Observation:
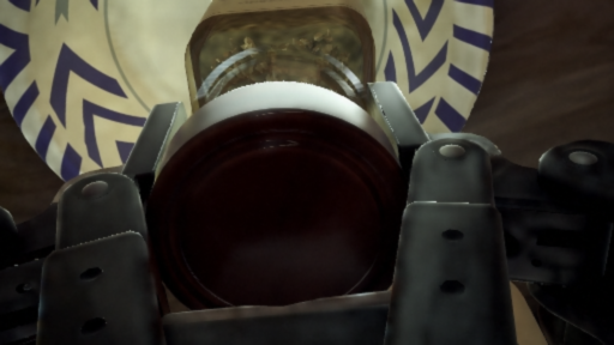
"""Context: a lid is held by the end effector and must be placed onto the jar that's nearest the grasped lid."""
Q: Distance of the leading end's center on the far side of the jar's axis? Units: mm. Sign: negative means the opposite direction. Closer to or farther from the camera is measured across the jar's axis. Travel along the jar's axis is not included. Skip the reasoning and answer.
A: -0.6
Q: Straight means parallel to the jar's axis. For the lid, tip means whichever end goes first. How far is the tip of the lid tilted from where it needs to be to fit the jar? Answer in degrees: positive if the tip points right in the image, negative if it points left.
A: -3°
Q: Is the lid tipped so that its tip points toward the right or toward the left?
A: Its tip points toward the left.
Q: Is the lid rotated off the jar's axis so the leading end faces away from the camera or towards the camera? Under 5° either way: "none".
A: none
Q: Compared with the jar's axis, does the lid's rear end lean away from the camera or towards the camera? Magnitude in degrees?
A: Towards, 1°
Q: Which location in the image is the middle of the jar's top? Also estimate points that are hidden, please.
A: [281, 162]
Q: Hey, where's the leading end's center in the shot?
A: [280, 197]
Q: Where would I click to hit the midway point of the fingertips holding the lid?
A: [278, 127]
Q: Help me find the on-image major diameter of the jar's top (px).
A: 187 px
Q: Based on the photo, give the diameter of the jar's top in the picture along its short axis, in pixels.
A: 165 px
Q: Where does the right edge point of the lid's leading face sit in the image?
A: [400, 201]
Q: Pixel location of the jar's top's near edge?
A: [287, 72]
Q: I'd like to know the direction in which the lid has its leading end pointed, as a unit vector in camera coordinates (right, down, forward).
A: [-0.06, -0.47, 0.88]
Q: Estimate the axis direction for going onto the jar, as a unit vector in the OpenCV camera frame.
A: [-0.01, -0.48, 0.88]
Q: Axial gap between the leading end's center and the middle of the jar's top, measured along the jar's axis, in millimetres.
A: 14.2 mm
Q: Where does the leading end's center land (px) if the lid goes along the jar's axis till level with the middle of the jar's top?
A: [283, 159]
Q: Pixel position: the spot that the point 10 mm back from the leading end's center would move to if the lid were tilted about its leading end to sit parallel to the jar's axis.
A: [278, 229]
